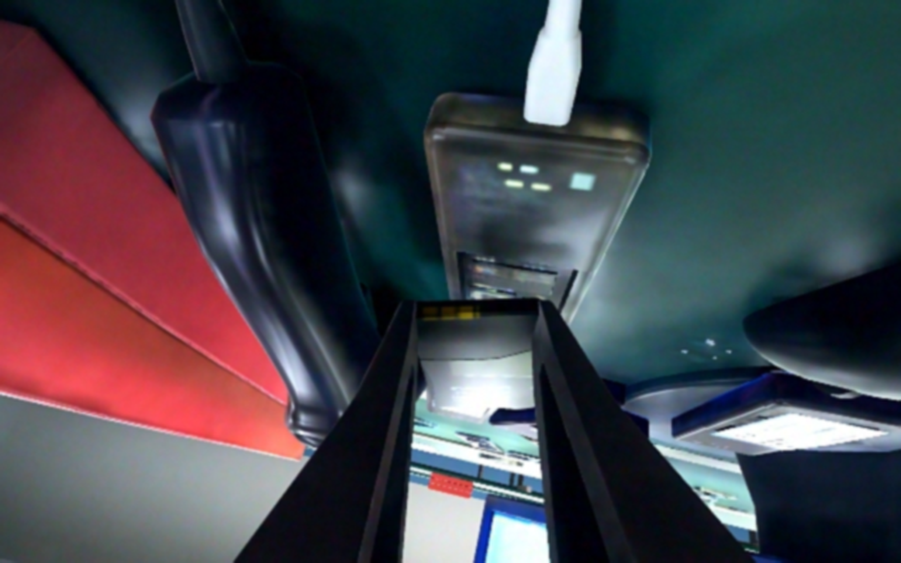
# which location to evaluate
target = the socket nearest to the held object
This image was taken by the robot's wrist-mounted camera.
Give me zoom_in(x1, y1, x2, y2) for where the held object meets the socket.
zoom_in(290, 180, 580, 470)
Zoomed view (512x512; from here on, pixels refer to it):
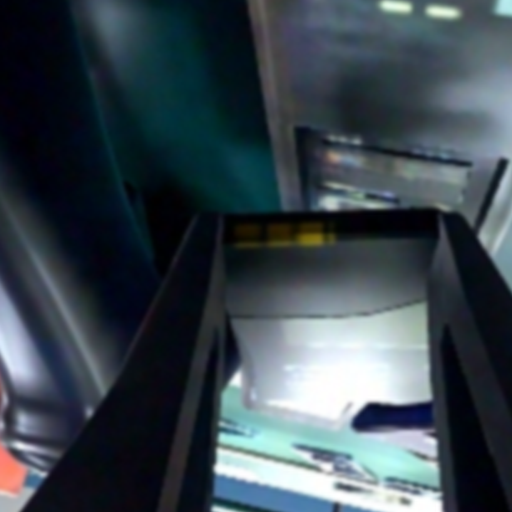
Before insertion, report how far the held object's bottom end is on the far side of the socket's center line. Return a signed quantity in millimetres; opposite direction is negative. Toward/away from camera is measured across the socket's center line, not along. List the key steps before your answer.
Leading end at (330, 298), socket at (389, 211)
Gap along the axis ≈ 24.0 mm
Pushed straight in, it lands at (354, 177)
Its miss has a component of 27.0 px towards the camera
Scale that way ≈ 2.26 px/mm
Offset = 27.0 / 2.26 = 11.9 mm
Answer: -11.9
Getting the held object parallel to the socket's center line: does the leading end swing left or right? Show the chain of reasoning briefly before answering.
Leading end at (330, 298)
10 mm back along its center line: (331, 351)
If it were straight, that would be at (319, 354)
The difference has a component of 12.0 px right
At about 6.05 px/mm, that's 12.0 / 6.05 = 2.0 mm
Its tail end leans asin(2.0 / 10) = 12° that way, so its leading end points left
Answer: right
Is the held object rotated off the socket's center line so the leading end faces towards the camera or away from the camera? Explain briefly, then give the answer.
If it were straight, the held object would be seen about 72° from end-on
It's seen about 60° from end-on
Its tail end leans 72 - 60 = 12° towards the camera, so its leading end points away from the camera
Answer: away
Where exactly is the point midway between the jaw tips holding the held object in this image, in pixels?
(327, 232)
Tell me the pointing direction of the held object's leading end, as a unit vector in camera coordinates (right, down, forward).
[0.02, -0.78, 0.63]
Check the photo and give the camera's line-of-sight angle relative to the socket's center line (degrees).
65
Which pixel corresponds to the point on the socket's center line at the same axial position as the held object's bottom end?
(369, 326)
